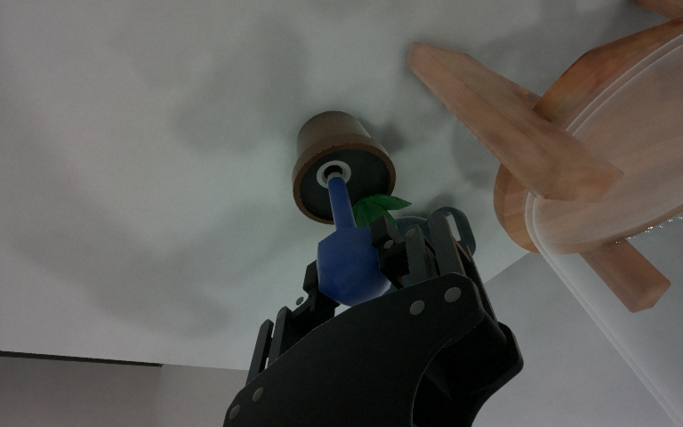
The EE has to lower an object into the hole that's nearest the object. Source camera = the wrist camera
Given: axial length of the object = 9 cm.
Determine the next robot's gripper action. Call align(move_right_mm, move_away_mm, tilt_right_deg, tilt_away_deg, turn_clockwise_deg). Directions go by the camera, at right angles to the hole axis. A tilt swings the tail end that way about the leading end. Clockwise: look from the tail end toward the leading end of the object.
align(-0.1, 0.2, 2, 7, 0)
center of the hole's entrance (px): (333, 175)
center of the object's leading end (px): (334, 177)
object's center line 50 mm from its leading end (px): (346, 230)
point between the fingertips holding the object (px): (355, 256)
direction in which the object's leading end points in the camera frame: [-0.13, -0.62, 0.78]
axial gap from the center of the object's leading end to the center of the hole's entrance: 3.1 mm
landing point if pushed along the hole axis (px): (334, 174)
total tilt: 7.0°
